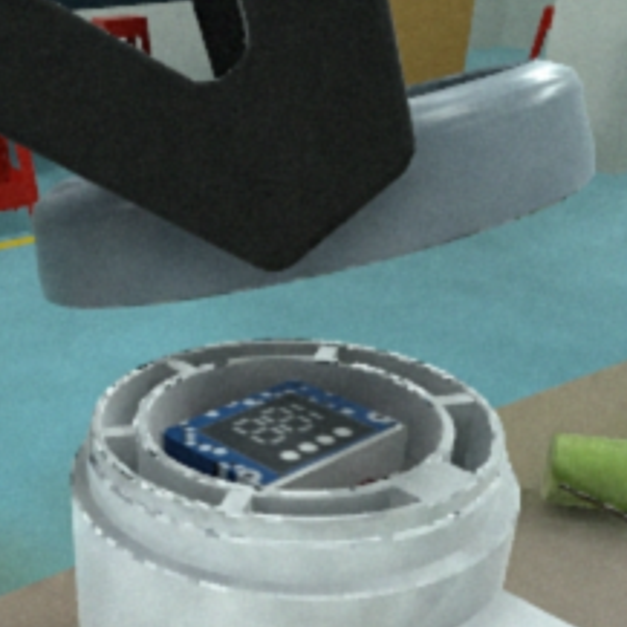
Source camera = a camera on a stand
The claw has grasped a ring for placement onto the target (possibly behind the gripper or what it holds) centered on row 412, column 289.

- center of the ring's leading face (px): [297, 231]
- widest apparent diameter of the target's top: 413 px
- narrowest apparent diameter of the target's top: 184 px
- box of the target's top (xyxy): [91, 337, 504, 521]
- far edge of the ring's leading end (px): [306, 200]
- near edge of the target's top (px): [282, 521]
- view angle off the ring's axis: 82 degrees
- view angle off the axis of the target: 64 degrees
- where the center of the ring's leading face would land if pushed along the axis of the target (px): [284, 413]
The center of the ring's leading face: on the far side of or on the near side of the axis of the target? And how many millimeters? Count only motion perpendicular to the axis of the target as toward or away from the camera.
near side, 0.6 mm
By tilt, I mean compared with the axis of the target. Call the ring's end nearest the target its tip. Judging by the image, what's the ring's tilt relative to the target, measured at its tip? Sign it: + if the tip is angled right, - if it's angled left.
13°
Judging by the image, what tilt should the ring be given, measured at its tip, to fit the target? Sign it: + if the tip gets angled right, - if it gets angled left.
-13°
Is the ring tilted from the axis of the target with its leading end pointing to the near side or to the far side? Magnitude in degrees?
near side, 8 degrees
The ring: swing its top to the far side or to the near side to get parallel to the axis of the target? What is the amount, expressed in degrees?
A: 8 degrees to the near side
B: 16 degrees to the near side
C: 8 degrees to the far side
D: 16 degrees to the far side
A
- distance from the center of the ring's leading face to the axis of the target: 0.8 mm
